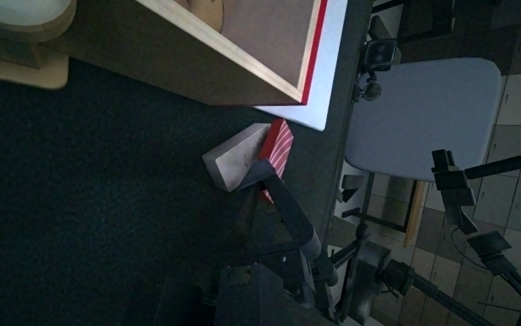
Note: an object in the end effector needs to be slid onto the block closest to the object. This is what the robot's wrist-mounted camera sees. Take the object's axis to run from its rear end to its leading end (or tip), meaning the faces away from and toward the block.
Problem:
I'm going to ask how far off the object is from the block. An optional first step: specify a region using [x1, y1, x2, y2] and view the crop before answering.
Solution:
[190, 70, 350, 230]
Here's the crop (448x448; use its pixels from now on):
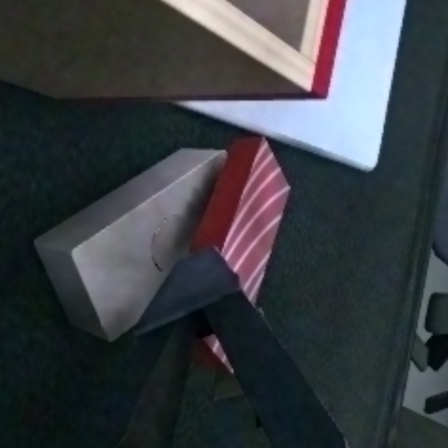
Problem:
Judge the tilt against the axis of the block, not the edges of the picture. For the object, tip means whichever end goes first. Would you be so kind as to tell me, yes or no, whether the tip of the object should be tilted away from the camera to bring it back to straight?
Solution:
Yes
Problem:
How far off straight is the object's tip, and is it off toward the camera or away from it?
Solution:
10.5°, toward the camera
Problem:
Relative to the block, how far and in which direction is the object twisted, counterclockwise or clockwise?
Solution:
It's twisted 20.2° counterclockwise.
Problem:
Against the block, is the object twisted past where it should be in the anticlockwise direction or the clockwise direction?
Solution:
anticlockwise
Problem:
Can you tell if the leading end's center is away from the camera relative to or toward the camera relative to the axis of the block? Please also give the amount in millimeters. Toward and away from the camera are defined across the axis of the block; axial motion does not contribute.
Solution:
3 mm away
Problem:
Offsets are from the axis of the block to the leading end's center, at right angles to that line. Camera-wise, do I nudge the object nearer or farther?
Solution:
nearer
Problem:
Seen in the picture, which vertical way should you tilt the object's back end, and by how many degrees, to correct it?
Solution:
Down, 13.3°
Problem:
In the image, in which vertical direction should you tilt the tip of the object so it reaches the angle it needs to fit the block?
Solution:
Up
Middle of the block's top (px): (173, 242)
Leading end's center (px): (219, 245)
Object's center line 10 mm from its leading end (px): (247, 243)
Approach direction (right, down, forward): [-0.70, -0.16, 0.69]
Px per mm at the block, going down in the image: 3.0
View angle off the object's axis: 59.7°
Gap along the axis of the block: 18 mm
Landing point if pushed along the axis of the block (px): (181, 238)
